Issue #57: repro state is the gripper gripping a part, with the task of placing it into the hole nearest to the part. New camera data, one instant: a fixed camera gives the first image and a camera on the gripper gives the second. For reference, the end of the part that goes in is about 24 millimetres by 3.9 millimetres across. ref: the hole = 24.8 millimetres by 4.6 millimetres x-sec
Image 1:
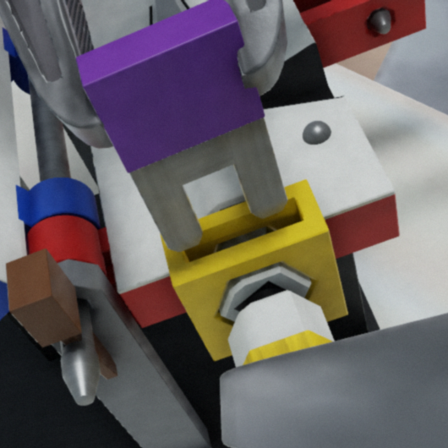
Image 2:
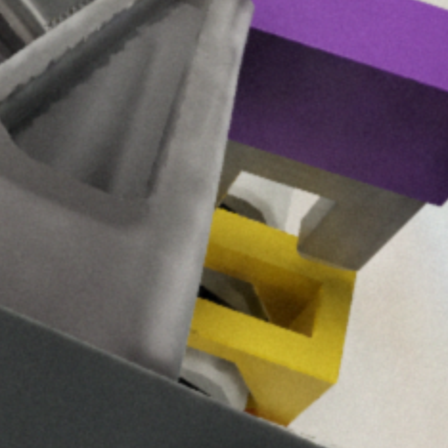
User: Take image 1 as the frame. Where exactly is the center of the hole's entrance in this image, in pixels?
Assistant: (240, 230)
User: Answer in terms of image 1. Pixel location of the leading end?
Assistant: (229, 228)
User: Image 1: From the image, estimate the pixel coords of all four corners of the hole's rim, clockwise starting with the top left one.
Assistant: (179, 240), (294, 197), (304, 219), (185, 263)
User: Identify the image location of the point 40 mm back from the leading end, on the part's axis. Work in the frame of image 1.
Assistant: (159, 53)
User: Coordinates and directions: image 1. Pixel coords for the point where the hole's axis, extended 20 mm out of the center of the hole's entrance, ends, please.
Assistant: (213, 158)
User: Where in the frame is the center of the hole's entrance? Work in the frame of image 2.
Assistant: (211, 271)
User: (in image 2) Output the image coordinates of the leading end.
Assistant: (246, 232)
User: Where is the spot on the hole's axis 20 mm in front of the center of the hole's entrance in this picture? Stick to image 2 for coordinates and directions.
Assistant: (265, 195)
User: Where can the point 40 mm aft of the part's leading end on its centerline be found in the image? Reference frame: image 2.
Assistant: (383, 46)
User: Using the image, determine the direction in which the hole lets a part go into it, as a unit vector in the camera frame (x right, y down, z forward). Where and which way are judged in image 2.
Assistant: [-0.22, 0.57, 0.79]
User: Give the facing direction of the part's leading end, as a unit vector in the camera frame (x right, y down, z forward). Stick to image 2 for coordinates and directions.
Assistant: [-0.21, 0.55, 0.80]
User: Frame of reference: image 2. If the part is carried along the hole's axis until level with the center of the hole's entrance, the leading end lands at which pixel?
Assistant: (233, 250)
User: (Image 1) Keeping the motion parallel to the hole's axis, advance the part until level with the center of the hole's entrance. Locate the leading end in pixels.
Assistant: (235, 245)
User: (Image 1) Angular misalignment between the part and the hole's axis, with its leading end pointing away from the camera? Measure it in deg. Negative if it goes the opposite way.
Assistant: -1
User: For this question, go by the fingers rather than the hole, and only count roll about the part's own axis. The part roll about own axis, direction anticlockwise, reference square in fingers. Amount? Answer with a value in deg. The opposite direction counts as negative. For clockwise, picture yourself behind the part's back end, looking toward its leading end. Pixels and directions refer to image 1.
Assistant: 7
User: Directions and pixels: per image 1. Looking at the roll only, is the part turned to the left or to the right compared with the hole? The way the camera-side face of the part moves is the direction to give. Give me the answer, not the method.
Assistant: right
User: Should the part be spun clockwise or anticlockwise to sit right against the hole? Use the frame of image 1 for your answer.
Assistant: clockwise
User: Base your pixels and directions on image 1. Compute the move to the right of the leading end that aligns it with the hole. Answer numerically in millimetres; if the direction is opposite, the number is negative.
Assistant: 2
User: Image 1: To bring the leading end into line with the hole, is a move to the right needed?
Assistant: yes
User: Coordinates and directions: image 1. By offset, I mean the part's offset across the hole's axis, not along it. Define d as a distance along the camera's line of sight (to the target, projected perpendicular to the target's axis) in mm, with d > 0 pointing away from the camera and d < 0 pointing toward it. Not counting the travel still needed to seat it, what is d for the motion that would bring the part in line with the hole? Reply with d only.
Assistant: 3
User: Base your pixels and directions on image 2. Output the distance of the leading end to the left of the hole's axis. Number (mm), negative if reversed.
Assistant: -3
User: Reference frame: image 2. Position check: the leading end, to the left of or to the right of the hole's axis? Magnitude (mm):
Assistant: right, 3 mm
